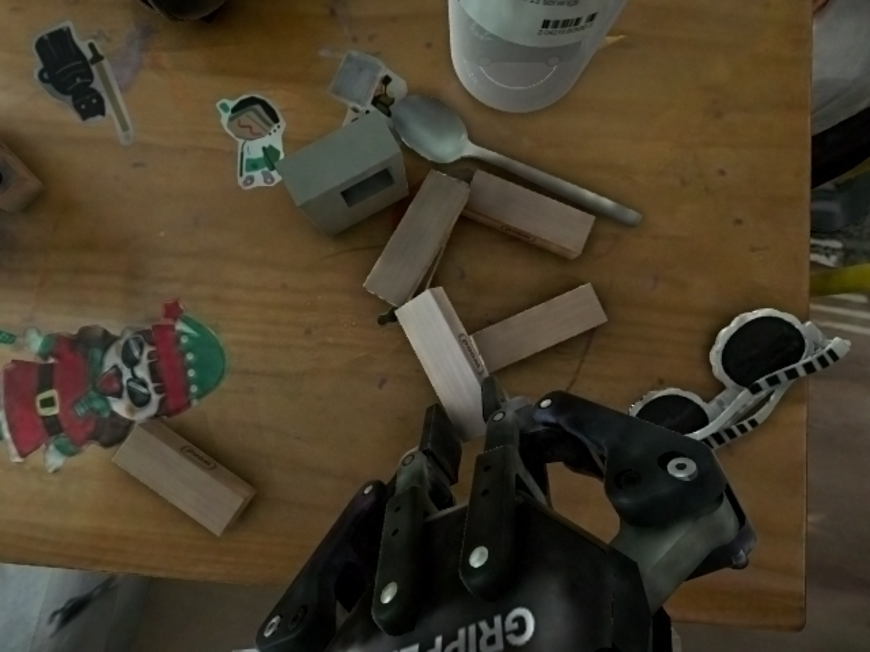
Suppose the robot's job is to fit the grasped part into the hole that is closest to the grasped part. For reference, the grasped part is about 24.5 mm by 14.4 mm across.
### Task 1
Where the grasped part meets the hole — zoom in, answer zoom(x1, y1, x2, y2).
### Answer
zoom(220, 120, 660, 560)
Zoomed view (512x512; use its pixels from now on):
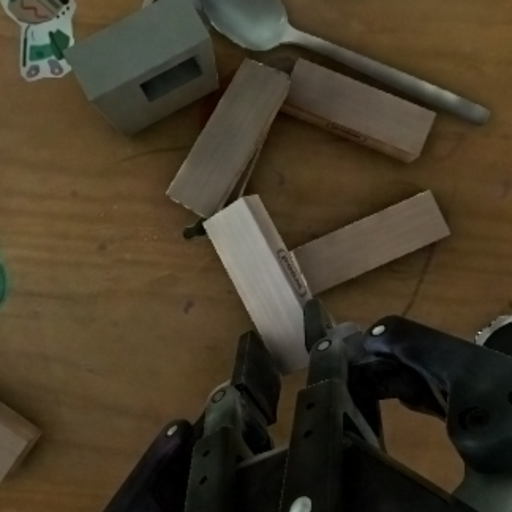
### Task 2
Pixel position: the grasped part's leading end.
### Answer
(229, 208)
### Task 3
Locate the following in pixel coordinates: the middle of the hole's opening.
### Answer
(172, 79)
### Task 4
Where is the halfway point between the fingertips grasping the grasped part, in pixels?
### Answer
(291, 333)
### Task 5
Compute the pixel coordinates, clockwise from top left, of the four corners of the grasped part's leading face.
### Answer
(201, 223), (242, 196), (257, 193), (218, 219)
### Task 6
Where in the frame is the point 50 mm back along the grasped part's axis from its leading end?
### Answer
(282, 308)
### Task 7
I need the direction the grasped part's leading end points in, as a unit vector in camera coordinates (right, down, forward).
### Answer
[-0.47, -0.88, 0.08]
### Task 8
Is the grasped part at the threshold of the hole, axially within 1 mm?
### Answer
No
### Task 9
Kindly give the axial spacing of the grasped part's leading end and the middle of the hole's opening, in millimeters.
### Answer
65.9 mm
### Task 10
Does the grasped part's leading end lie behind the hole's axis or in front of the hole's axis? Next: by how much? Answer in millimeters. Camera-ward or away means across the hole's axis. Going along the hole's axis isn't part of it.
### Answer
In front, 3.1 mm
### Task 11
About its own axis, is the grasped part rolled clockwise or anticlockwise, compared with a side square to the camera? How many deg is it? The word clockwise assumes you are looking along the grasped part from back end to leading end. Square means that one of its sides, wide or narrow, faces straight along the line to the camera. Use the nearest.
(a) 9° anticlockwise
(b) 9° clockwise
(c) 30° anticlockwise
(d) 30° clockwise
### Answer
c
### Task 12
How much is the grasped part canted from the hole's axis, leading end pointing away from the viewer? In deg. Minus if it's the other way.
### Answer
1
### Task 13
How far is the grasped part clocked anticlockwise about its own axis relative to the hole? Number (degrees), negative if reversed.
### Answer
31
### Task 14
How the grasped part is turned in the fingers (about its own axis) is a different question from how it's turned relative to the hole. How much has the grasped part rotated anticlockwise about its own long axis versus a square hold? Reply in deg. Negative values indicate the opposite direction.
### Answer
15
